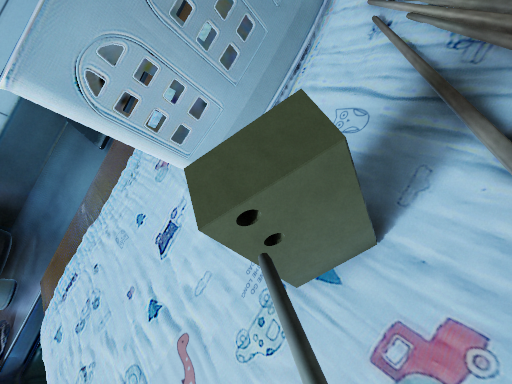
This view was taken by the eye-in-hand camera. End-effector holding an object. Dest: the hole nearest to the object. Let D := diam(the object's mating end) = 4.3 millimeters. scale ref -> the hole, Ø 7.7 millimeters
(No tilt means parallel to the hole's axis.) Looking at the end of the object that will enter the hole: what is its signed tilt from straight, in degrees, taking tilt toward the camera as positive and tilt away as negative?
-3°

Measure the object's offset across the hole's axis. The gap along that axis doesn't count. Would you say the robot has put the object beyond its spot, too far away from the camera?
Yes
